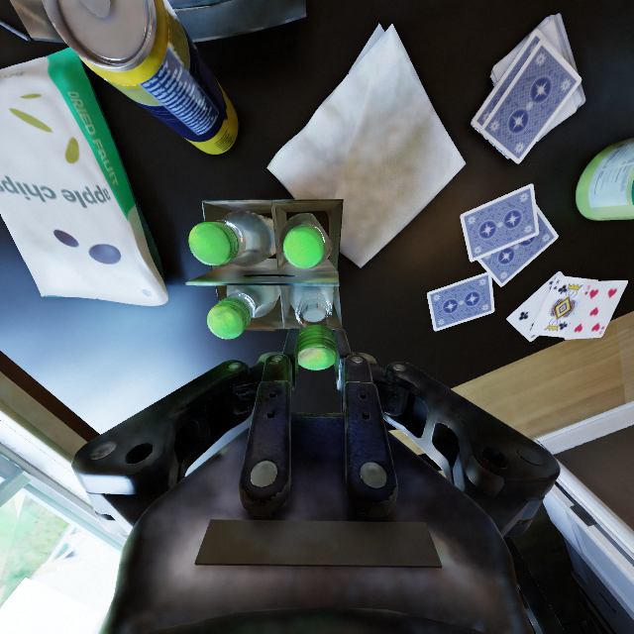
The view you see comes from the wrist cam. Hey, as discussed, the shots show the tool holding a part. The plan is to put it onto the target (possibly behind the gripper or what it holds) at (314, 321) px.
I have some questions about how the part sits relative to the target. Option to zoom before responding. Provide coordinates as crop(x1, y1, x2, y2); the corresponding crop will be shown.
crop(270, 270, 370, 370)
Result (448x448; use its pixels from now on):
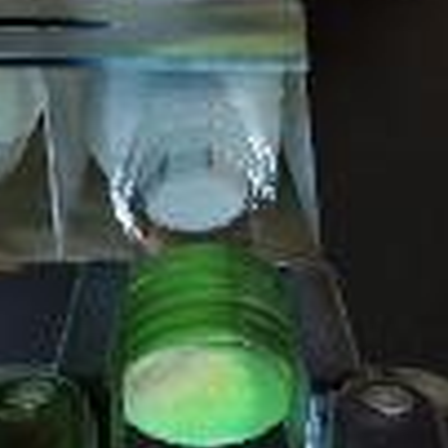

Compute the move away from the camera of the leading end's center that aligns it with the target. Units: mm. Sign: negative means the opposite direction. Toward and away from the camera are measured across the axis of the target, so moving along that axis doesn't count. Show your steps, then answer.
Leading end at (204, 301), target at (195, 229)
Gap along the axis ≈ 8.0 mm
Pushed straight on, it lands at (202, 279)
Its miss has a component of 49.5 px away from the camera
Scale that way ≈ 5.92 px/mm
Offset = 49.5 / 5.92 = 8.4 mm
Answer: -8.4

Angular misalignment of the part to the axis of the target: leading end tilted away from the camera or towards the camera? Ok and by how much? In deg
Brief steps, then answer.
If it were straight, the part would be seen about 26° from end-on
It's seen about 50° from end-on
Its back end leans 50 - 26 = 24° away from the camera, so its leading end points towards the camera
Answer: 24 degrees towards

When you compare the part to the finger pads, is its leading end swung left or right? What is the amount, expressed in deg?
2 degrees left
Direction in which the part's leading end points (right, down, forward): [-0.03, -0.71, 0.71]
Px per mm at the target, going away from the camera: 6.0
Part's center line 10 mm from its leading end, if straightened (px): (205, 332)
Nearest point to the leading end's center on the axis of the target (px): (196, 249)
